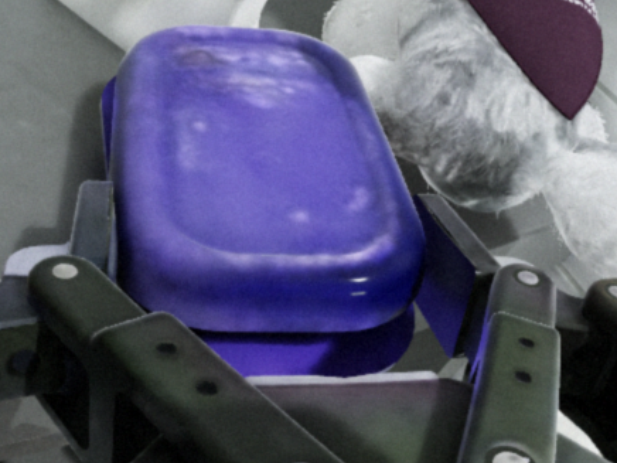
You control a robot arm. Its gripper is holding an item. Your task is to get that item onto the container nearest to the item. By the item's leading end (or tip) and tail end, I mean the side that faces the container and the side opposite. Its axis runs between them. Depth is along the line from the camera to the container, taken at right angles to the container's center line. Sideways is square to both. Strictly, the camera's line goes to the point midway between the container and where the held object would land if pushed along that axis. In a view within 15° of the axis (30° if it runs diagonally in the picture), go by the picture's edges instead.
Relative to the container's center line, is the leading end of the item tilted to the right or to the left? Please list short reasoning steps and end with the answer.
Leading end at [253, 158]
10 mm back along its center line: [259, 126]
If it were straight, that would be at [266, 128]
The difference has a component of 6.7 px to the left
At about 4.09 px/mm, that's 6.7 / 4.09 = 1.6 mm
Its tail end leans asin(1.6 / 10) = 9° that way, so its leading end points to the right
=> Right
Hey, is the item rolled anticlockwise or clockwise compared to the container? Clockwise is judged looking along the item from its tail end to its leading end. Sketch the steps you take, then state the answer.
Across its leading end, its midline runs from [110, 152] to [388, 163]
Matched to the container, that would run from [110, 163] to [383, 154]
So it's rolled about 6° clockwise
=> Clockwise
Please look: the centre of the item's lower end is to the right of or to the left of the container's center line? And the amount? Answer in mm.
Left, 2.2 mm
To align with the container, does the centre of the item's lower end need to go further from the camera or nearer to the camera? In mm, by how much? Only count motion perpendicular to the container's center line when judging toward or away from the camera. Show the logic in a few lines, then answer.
Leading end at [253, 158], container at [248, 193]
Gap along the axis ≈ 7.7 mm
Pushed straight on, it lands at [244, 180]
Its miss has a component of 10.0 px further from the camera
Scale that way ≈ 2.46 px/mm
Offset = 10.0 / 2.46 = 4.1 mm
=> Nearer, 4.1 mm
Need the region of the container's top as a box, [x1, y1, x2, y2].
[101, 64, 413, 378]
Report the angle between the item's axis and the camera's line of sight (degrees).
52°
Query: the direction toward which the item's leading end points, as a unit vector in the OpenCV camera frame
[-0.06, 0.78, 0.62]
